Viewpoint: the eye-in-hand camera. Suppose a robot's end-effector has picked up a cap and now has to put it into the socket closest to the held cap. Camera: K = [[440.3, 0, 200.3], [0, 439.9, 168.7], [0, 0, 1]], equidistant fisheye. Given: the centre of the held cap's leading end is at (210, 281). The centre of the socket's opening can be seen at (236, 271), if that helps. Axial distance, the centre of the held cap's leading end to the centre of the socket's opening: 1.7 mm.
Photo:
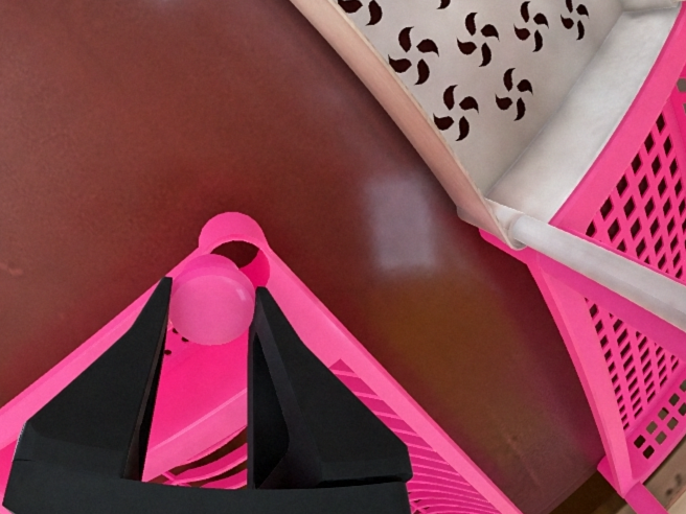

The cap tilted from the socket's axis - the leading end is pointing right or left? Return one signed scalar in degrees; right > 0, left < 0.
0

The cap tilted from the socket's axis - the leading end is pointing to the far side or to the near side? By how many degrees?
Near side, 5°

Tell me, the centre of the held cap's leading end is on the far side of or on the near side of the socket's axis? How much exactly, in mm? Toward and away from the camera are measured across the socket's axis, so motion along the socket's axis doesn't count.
Far side, 2.2 mm

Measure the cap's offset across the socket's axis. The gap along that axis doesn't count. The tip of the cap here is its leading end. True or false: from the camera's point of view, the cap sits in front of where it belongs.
False

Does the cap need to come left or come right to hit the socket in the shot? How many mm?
Right, 9.7 mm

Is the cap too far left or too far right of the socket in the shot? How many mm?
Left, 9.7 mm

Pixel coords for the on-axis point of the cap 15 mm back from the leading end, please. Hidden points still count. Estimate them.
(211, 303)

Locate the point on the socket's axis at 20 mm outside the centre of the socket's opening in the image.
(240, 296)

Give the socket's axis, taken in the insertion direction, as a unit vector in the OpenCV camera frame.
[0.01, -0.17, 0.99]

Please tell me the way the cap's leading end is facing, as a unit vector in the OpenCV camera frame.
[0.00, -0.25, 0.97]

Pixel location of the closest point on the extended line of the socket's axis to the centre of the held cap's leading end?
(237, 273)

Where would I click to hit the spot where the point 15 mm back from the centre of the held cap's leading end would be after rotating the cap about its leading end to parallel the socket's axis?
(210, 300)

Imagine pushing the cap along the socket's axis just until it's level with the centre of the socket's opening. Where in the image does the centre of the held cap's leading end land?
(210, 279)
